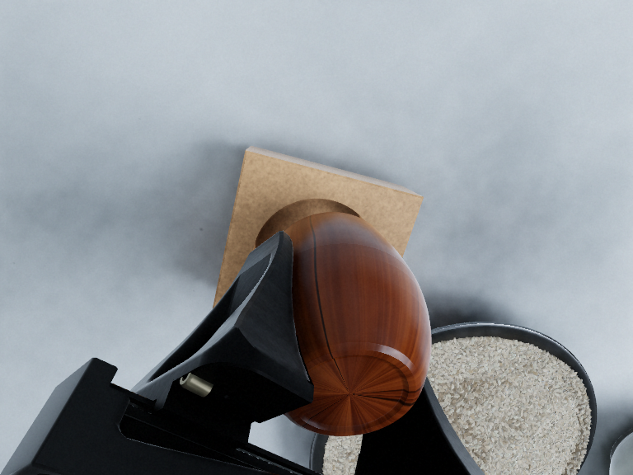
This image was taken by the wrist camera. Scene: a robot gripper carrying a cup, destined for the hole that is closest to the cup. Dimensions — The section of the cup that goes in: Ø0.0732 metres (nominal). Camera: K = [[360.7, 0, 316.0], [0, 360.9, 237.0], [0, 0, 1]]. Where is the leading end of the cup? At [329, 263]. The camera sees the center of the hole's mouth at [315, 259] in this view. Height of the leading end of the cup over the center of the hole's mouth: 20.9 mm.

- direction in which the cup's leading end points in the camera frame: [-0.06, -0.50, 0.87]
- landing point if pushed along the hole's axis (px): [324, 251]

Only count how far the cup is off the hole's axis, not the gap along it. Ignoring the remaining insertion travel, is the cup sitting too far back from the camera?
No.

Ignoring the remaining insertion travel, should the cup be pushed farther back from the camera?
Yes.
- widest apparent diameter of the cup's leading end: 118 px
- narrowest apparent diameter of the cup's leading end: 97 px

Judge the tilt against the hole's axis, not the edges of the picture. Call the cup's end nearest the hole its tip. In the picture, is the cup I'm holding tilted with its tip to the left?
No

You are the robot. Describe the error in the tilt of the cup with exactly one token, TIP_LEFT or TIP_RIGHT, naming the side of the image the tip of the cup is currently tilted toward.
TIP_RIGHT
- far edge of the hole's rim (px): [331, 312]
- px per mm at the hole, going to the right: 1.7
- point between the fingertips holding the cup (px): [337, 301]

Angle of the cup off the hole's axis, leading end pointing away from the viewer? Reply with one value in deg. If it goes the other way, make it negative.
-11

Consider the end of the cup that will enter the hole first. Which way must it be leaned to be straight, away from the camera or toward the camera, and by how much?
Away from the camera, 11°
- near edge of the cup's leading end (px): [313, 213]
